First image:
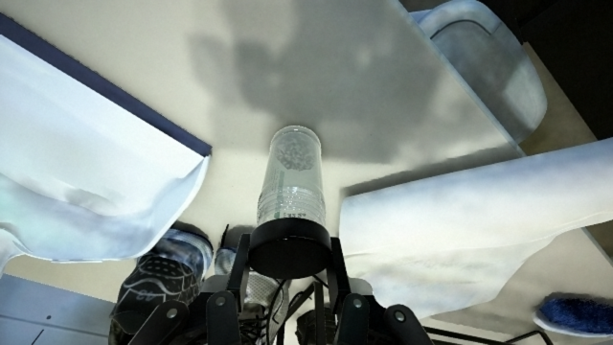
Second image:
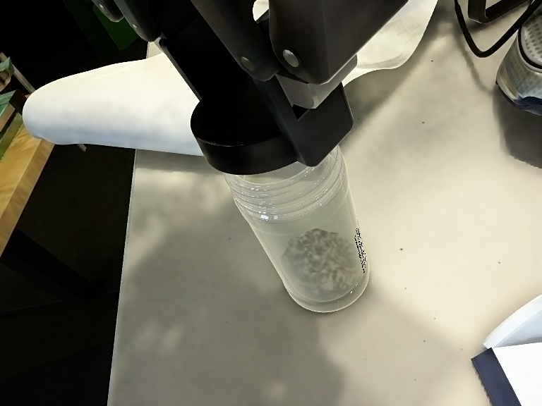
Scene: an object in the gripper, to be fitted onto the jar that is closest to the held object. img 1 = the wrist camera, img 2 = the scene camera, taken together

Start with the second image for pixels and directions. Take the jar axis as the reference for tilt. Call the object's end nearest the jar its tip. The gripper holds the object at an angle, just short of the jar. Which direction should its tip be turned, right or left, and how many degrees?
Right, 2 degrees
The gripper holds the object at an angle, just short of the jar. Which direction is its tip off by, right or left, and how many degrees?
Left, 2 degrees
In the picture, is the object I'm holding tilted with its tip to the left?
Yes
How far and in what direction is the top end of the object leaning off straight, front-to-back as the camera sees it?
5° away from the camera
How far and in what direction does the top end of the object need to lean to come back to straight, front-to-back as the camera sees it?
5° toward the camera
